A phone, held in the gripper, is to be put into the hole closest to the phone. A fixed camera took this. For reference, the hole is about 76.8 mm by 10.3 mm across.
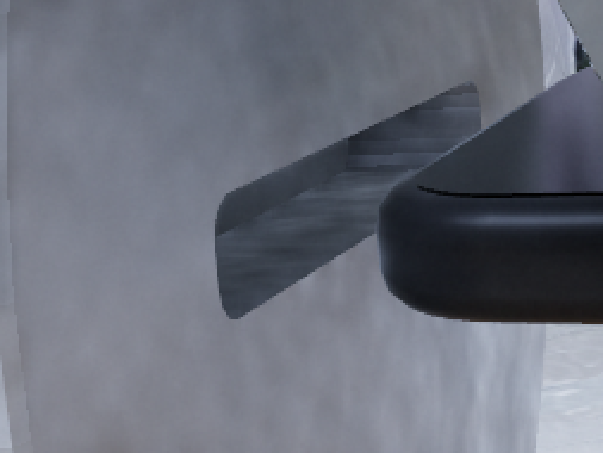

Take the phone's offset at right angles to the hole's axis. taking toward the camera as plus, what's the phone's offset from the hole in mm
+6.0 mm
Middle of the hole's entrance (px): [374, 178]
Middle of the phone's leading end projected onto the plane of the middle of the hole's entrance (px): [353, 172]
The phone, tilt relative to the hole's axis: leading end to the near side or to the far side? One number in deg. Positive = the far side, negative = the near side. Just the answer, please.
1
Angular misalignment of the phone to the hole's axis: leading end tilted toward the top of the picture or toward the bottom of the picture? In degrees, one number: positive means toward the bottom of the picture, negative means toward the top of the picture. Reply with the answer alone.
0
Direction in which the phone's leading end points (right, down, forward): [-0.91, 0.00, 0.43]
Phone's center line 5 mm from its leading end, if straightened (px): [534, 166]
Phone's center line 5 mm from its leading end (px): [534, 166]
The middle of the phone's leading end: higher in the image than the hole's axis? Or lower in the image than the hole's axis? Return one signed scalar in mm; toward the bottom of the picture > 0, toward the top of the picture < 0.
-0.7
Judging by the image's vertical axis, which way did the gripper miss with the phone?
Up
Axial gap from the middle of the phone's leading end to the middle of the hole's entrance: 12.4 mm
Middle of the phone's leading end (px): [481, 168]
